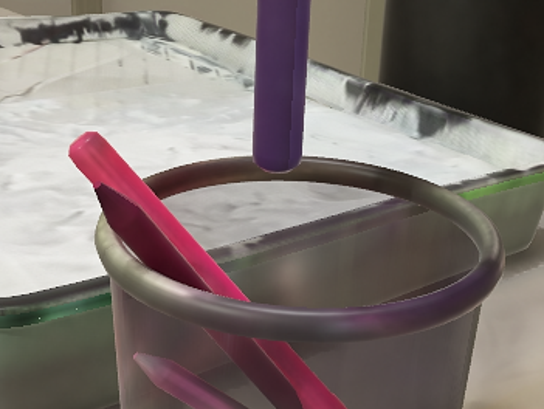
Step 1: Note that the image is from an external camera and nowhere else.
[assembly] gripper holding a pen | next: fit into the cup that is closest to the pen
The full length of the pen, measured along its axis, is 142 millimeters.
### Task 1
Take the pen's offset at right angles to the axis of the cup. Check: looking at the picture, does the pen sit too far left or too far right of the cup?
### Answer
Too far left

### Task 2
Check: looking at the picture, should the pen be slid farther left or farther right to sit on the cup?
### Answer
Farther right

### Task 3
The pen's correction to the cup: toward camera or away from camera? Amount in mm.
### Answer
Toward camera, 3.8 mm.

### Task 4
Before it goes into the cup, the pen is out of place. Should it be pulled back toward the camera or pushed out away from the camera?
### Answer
Pulled back

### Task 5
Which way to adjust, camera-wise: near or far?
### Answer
Near.
